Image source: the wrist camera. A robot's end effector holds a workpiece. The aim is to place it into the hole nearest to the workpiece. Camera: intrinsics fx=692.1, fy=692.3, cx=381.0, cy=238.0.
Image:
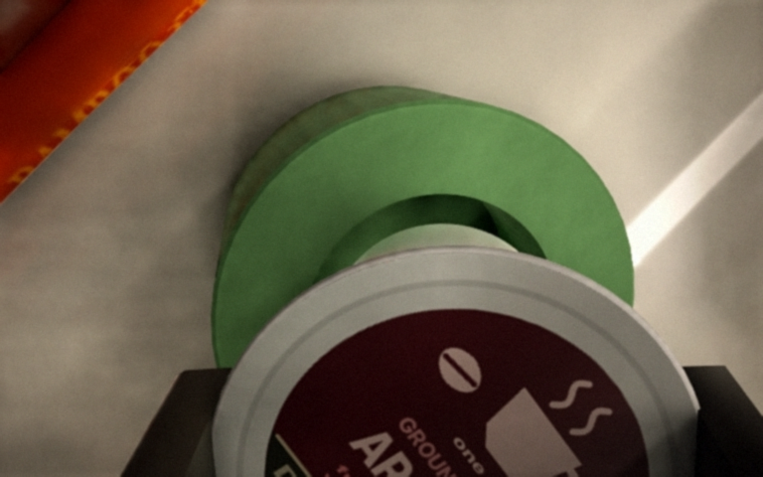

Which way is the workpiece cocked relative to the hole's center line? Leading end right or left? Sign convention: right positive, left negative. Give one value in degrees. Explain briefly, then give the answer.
Leading end at (440, 330)
30 mm back along its center line: (449, 421)
If it were straight, that would be at (504, 424)
The difference has a component of 53.8 px left
At about 7.94 px/mm, that's 53.8 / 7.94 = 6.8 mm
Its back end leans asin(6.8 / 30) = 13° that way, so its leading end points right
Answer: 13
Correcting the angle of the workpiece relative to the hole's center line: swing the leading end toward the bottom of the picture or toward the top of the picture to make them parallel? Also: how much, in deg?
up, 1 degree
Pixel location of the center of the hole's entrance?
(434, 320)
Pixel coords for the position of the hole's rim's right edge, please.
(556, 312)
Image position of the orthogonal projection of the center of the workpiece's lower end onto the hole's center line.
(440, 329)
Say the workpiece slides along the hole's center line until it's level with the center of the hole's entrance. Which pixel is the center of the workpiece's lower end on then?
(435, 321)
